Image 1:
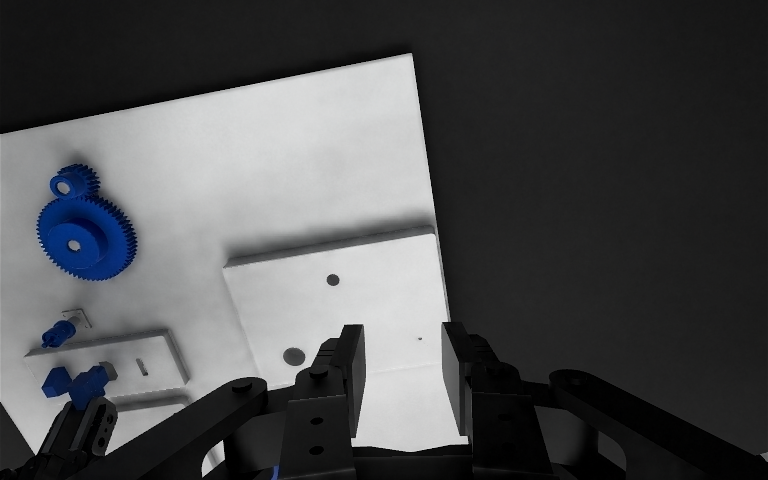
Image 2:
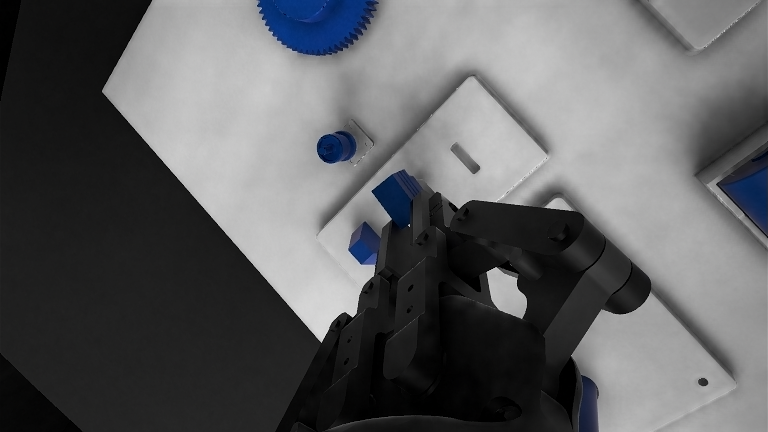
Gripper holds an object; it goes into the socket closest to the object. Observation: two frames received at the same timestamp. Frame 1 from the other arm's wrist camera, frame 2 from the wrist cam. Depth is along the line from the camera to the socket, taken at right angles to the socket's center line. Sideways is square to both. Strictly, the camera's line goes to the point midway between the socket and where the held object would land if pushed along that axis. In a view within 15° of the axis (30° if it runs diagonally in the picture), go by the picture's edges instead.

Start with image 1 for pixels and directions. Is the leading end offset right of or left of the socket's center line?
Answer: Left
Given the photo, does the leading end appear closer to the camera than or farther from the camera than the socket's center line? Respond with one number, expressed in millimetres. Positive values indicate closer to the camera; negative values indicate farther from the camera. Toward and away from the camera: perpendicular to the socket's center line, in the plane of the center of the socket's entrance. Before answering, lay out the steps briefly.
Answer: Image 1: leading end at (101, 374), socket at (109, 371)
Image 2: leading end at (414, 191), socket at (423, 195)
Let g be the gap along the axis, d the offset away from image 1's camera, and s the offset to the right in image 1
s ≈ -2.3 mm
In image 1 it looks 4.4 mm out along the axis: 0.76 g + 0.66 d = 4.4
In image 2 it looks -3.6 mm across the axis (down is positive): 0.68 d + 0.73 s = -3.6
Solving: g = 8.2 mm, d = -2.8 mm
Answer: +2.8
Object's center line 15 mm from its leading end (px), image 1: (89, 387)
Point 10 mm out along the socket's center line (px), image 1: (101, 379)
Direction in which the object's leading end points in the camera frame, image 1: [0.00, -0.36, 0.93]
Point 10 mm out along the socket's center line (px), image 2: (417, 199)
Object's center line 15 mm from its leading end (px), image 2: (404, 197)
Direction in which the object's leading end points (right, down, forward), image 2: [0.36, -0.22, 0.91]
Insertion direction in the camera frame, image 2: [0.36, -0.24, 0.90]
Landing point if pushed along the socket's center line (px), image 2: (419, 188)
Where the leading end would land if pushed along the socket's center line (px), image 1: (108, 367)
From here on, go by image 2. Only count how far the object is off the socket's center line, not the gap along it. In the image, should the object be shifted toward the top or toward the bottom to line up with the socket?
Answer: Toward the bottom
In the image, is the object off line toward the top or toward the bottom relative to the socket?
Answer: Toward the top
